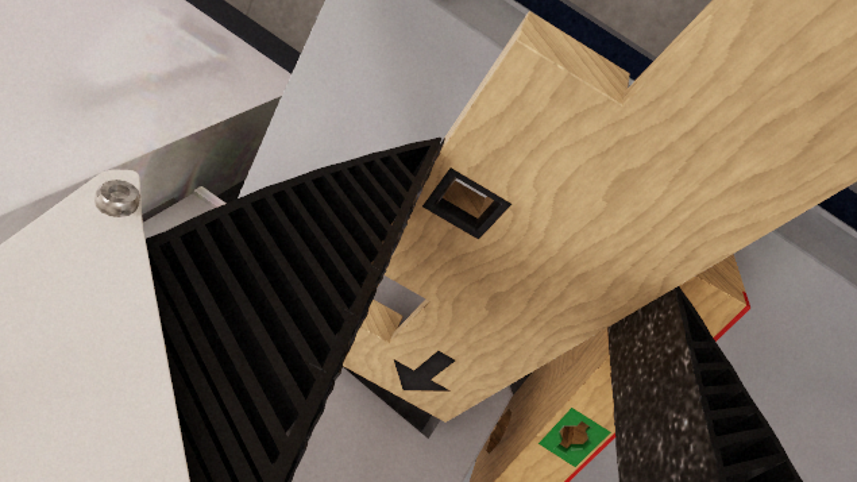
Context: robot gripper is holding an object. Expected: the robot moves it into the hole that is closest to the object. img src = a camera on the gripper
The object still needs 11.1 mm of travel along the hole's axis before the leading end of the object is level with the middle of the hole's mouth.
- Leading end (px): (383, 371)
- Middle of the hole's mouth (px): (378, 374)
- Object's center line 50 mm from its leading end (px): (426, 331)
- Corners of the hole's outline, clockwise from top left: (329, 312), (446, 410), (428, 439), (308, 337)
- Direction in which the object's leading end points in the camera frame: [-0.39, 0.56, 0.73]
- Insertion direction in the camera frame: [-0.28, 0.38, 0.88]
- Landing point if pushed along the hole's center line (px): (378, 373)
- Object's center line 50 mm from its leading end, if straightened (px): (412, 360)
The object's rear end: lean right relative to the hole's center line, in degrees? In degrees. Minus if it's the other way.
+7
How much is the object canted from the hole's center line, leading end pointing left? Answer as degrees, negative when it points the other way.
+7
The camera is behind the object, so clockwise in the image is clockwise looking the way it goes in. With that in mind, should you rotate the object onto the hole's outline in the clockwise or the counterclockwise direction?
Rotate it in the clockwise direction.
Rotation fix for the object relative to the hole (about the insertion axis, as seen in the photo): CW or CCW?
CW
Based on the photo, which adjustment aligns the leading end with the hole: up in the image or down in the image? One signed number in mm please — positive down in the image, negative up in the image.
+0.4
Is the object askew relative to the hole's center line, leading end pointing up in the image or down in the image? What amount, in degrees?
Down, 13°
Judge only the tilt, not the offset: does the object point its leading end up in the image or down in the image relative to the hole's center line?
Down
